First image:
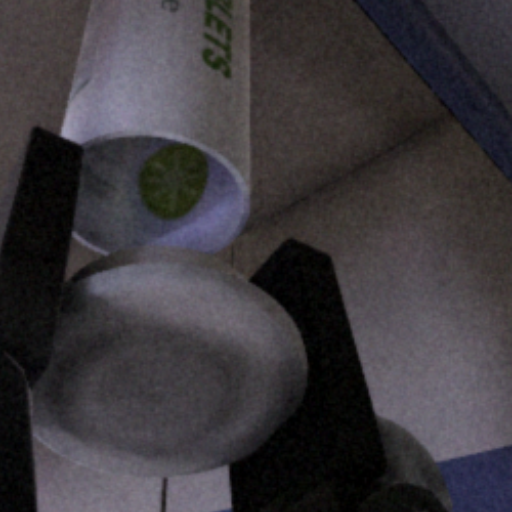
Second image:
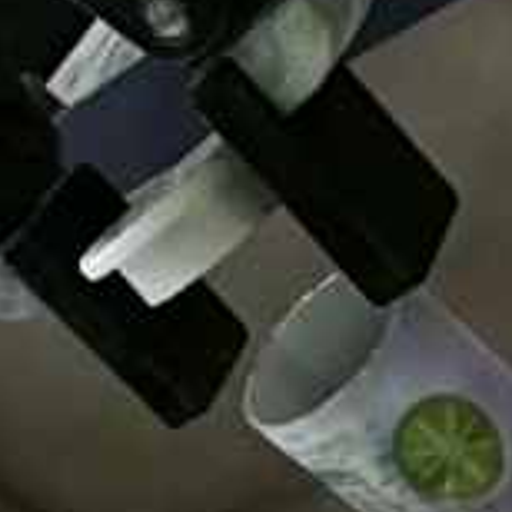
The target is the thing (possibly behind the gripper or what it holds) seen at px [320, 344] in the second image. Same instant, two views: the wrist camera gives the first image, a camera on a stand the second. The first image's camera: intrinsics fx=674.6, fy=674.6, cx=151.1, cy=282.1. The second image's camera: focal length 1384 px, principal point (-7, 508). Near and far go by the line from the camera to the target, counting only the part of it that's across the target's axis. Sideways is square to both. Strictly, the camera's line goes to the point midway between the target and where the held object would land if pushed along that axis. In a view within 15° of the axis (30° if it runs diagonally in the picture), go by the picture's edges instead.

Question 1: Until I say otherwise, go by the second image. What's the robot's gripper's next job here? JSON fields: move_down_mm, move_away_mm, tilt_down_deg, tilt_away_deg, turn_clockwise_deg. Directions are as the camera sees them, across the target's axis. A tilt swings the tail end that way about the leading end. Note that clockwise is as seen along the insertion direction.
{"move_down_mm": 2.8, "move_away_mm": 0.1, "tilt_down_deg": 9, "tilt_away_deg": -14, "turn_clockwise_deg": 0}
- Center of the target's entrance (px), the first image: (149, 205)
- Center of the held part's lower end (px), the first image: (156, 329)
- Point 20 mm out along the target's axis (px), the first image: (136, 321)
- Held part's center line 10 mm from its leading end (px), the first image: (158, 388)
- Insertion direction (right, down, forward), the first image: [0.08, -0.82, 0.56]
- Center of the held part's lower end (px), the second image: (226, 237)
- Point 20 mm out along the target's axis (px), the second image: (220, 259)
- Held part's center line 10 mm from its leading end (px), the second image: (178, 181)
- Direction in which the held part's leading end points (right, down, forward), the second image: [0.67, 0.73, 0.15]
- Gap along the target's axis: 21.4 mm
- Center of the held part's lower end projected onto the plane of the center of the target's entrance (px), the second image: (334, 329)
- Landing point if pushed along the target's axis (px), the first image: (167, 204)
